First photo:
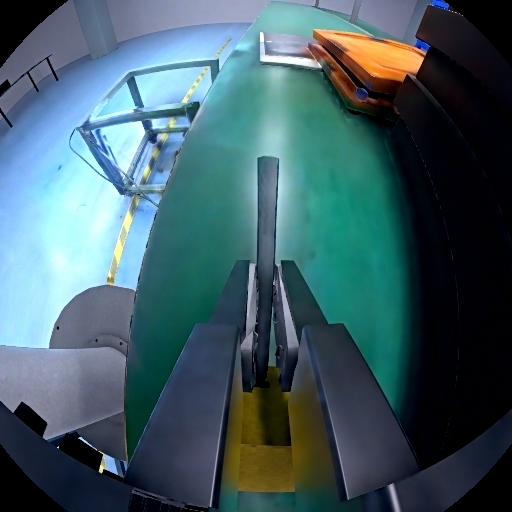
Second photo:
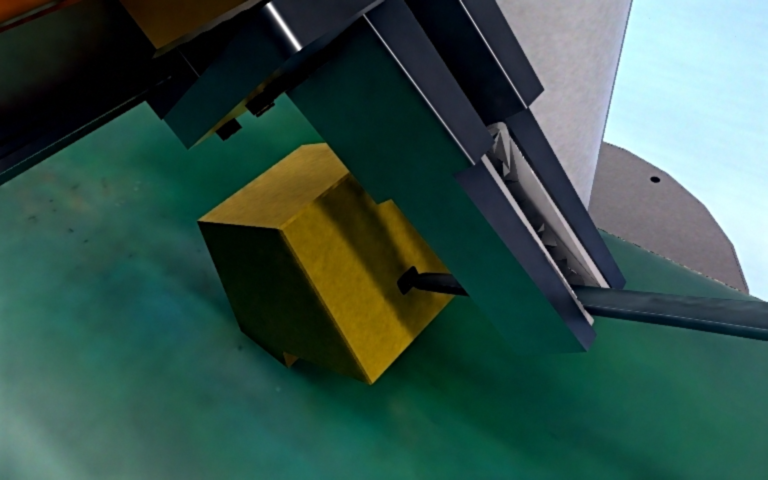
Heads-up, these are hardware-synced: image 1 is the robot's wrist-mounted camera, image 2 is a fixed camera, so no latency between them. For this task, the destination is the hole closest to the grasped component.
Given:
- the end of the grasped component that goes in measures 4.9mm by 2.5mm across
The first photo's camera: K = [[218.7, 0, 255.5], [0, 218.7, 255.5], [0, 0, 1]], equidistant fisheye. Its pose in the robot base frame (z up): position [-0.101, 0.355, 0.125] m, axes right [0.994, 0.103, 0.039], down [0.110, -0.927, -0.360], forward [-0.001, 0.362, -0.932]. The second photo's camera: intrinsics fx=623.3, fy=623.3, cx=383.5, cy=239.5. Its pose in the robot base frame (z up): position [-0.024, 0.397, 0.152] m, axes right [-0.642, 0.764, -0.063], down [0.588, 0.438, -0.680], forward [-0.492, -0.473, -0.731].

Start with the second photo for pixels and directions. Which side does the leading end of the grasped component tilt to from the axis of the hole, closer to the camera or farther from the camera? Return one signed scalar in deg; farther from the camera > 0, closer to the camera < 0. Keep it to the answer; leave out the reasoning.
-5
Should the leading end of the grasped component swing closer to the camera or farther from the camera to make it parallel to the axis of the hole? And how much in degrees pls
5° farther
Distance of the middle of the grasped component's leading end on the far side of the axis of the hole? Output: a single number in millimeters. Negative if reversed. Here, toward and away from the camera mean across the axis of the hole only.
-0.1
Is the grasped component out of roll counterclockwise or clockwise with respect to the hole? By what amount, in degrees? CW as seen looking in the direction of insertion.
0°
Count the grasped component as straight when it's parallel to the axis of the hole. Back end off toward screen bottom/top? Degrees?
Toward screen top, 2°
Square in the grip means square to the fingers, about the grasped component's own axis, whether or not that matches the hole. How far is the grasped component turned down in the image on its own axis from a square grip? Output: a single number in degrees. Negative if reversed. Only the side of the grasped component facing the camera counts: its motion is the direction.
0
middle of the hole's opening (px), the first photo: [260, 384]
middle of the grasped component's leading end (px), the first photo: [260, 383]
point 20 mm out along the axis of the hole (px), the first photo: [267, 340]
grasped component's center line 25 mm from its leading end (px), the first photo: [263, 326]
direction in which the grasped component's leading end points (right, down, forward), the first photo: [-0.03, 1.00, 0.09]
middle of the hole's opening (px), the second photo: [408, 280]
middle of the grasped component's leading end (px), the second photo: [409, 279]
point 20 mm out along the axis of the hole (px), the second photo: [473, 291]
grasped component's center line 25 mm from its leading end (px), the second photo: [499, 290]
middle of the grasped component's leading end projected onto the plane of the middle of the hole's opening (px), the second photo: [408, 279]
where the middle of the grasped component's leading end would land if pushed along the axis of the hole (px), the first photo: [260, 384]
